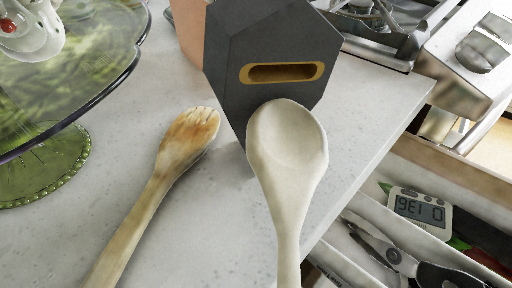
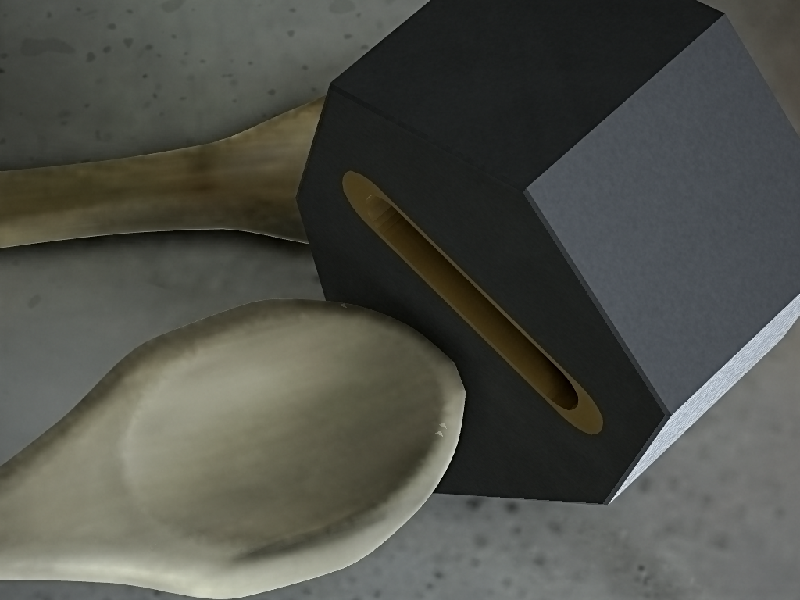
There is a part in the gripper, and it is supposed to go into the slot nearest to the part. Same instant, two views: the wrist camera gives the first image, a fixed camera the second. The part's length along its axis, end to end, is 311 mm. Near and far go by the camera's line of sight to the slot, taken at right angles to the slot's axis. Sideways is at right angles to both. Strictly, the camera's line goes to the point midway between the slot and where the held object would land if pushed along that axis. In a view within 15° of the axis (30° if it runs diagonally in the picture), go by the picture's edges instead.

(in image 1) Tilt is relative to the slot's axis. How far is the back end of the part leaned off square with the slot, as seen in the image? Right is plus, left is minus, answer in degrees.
-22°
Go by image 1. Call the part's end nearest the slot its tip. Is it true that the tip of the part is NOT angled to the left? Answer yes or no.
yes
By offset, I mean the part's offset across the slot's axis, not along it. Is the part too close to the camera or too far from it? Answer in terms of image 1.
Too far
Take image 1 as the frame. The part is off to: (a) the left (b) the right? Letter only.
a
